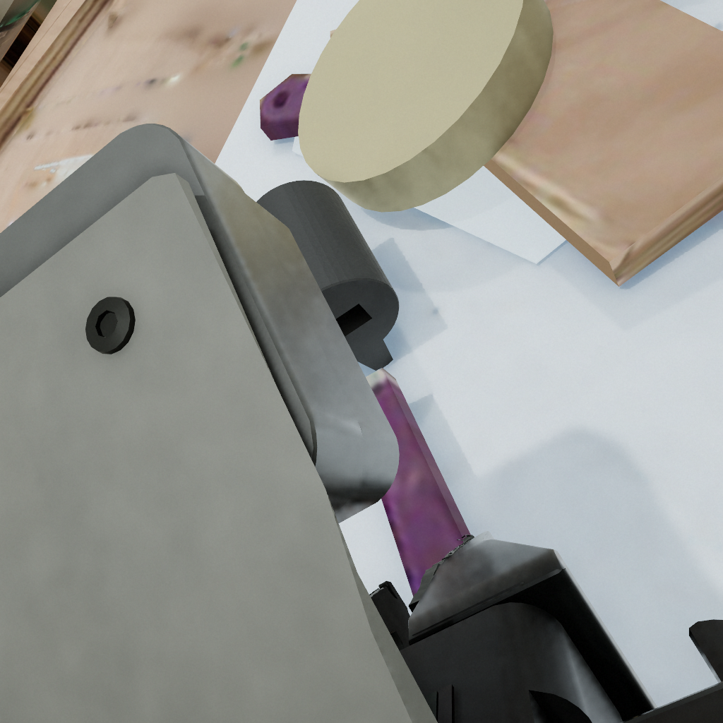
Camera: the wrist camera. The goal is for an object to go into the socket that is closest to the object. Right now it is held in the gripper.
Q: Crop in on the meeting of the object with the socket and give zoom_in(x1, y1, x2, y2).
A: zoom_in(180, 150, 540, 510)
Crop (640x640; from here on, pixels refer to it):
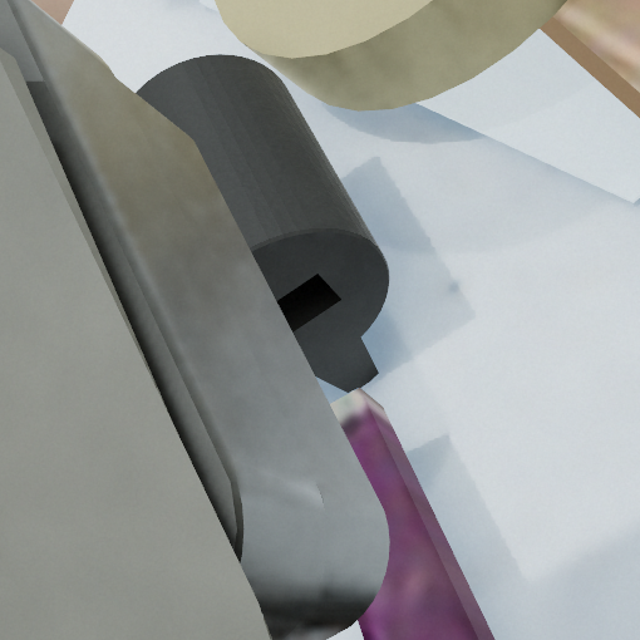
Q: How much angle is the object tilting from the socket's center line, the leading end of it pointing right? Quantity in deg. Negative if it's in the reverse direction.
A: +3.3
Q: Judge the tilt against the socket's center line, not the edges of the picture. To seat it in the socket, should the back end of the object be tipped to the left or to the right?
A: right
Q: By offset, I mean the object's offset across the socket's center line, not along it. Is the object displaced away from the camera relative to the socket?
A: Yes
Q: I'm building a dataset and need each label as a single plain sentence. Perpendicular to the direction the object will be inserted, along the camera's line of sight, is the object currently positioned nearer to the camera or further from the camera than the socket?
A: It is positioned further from the camera.
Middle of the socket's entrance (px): (290, 313)
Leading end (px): (337, 413)
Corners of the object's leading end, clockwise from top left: (293, 424), (358, 383), (381, 403), (318, 441)
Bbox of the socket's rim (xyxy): [237, 273, 341, 350]
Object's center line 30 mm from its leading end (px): (396, 560)
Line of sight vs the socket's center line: 52.0 degrees
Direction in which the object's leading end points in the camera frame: [-0.30, -0.76, 0.57]
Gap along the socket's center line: 17.6 mm
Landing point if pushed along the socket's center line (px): (303, 341)
